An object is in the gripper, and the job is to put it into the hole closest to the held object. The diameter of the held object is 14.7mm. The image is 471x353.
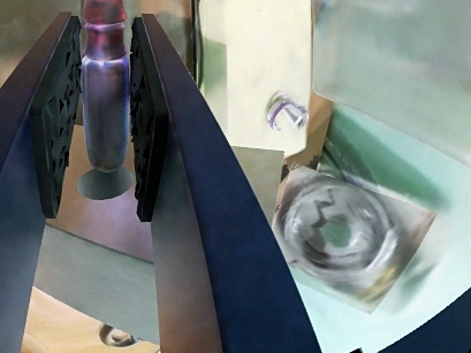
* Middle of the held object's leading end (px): (107, 163)
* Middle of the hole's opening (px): (105, 181)
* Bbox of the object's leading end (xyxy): [89, 153, 124, 174]
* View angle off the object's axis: 53.9 degrees
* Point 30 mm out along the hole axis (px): (89, 104)
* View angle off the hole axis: 53.6 degrees
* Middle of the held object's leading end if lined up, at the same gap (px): (102, 168)
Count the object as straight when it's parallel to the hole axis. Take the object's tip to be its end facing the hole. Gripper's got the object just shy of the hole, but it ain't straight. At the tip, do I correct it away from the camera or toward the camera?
Toward
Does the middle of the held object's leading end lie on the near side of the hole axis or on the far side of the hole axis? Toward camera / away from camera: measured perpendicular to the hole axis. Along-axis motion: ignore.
Far side
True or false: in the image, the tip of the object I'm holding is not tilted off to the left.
False
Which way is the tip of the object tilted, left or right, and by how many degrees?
Left, 8.2 degrees
